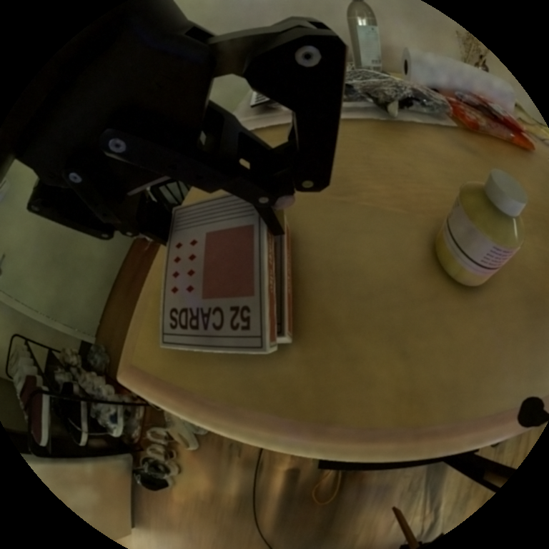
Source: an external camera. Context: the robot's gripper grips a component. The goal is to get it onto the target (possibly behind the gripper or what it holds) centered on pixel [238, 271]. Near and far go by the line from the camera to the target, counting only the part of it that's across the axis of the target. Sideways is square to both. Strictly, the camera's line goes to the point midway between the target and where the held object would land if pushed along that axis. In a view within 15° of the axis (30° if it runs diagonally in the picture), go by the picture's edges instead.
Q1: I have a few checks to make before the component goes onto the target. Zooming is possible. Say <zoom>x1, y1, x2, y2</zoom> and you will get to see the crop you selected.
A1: <zoom>90, 180, 340, 430</zoom>
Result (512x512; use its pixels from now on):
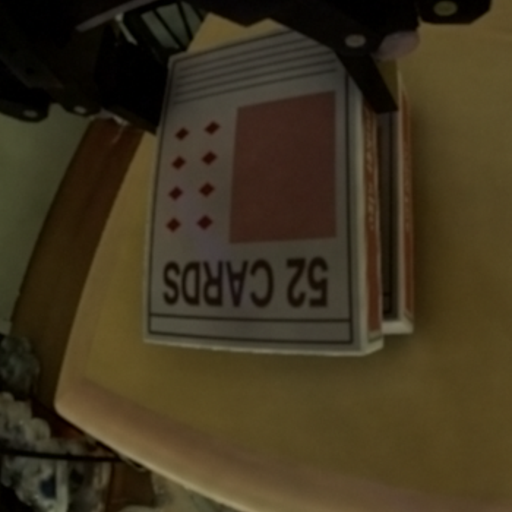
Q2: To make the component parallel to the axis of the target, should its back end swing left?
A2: No
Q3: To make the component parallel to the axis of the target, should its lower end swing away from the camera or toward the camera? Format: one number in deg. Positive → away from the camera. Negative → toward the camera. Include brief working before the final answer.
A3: Lower end at (271, 191)
10 mm back along its center line: (255, 183)
If it were straight, that would be at (255, 175)
The difference has a component of 4.9 px toward the camera
At about 2.64 px/mm, that's 4.9 / 2.64 = 1.9 mm
Its back end leans asin(1.9 / 10) = 11° that way, so its lower end points away from the camera
Final answer: -11
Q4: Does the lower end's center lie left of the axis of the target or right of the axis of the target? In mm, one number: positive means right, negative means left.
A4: -8.5
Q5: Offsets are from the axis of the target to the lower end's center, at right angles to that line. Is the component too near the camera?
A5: Yes
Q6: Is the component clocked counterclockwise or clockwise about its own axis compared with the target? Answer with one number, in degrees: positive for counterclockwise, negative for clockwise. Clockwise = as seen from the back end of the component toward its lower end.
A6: -1
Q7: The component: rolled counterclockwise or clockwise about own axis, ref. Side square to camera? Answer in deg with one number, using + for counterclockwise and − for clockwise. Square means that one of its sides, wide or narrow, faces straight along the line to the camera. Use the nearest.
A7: 31
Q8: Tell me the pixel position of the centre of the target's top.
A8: (302, 186)
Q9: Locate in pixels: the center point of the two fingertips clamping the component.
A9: (283, 106)
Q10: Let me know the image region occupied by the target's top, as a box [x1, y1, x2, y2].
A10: [198, 68, 403, 323]
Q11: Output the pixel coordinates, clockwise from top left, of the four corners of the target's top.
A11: (241, 98), (399, 68), (403, 323), (198, 323)
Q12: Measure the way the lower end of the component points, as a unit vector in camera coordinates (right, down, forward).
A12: [0.23, 0.24, 0.94]
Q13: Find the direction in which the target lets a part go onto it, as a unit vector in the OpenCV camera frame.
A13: [0.25, 0.46, 0.85]
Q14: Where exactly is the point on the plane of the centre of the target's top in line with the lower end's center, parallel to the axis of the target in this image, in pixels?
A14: (288, 210)
